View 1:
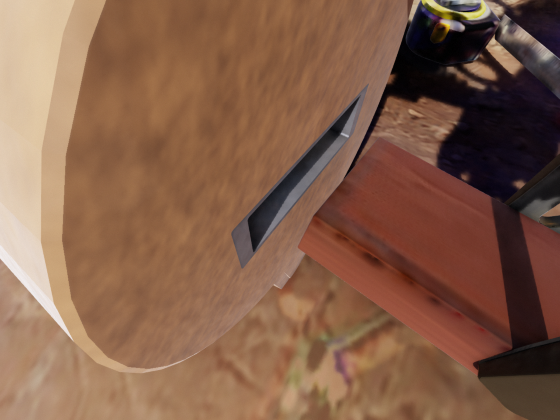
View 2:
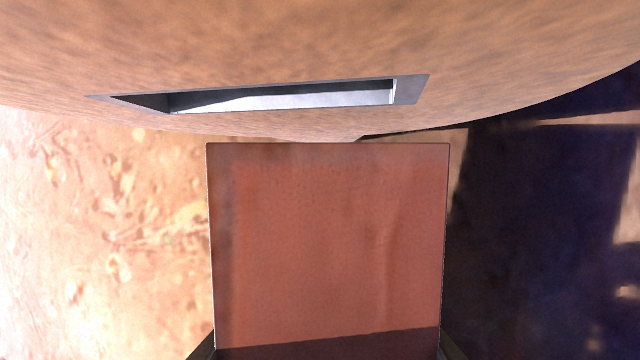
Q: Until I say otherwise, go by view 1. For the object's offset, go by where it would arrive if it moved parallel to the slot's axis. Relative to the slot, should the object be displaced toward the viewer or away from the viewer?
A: Toward the viewer
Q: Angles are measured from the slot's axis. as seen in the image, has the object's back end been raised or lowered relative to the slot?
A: it's been lowered.
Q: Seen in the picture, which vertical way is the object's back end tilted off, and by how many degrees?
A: Down, 4.9°
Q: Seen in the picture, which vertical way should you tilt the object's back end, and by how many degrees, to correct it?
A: Up, 4.9°
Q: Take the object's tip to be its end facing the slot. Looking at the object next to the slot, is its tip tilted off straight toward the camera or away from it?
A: Its tip is tilted off toward the camera.
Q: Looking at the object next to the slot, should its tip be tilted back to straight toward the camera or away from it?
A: Its tip should be tilted back away from the camera.
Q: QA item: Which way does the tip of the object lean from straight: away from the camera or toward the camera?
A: The tip leans 4.0° toward the camera.
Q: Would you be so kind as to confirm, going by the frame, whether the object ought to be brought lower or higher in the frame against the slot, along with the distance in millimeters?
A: Higher, 0.8 mm
